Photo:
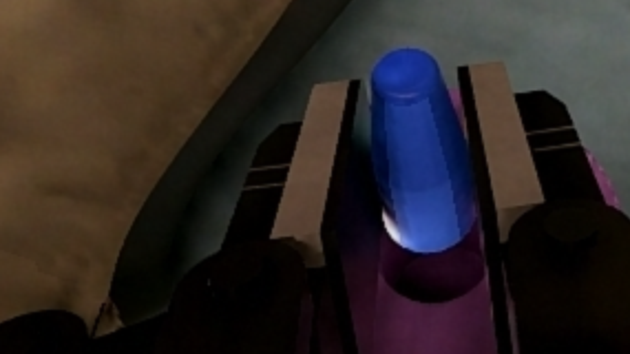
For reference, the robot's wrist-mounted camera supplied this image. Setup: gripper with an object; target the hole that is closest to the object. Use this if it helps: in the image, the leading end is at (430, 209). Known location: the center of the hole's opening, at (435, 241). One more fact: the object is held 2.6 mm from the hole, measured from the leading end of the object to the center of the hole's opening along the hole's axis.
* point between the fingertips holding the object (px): (419, 156)
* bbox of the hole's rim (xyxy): [374, 185, 497, 303]
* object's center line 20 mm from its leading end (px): (416, 133)
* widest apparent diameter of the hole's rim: 125 px
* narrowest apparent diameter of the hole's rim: 115 px
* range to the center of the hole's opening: 13.5 cm
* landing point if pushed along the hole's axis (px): (431, 218)
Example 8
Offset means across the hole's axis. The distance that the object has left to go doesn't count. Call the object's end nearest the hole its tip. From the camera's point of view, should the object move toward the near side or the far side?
Toward the near side.
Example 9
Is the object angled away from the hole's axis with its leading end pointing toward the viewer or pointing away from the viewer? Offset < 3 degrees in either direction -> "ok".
ok
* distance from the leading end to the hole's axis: 3.9 mm
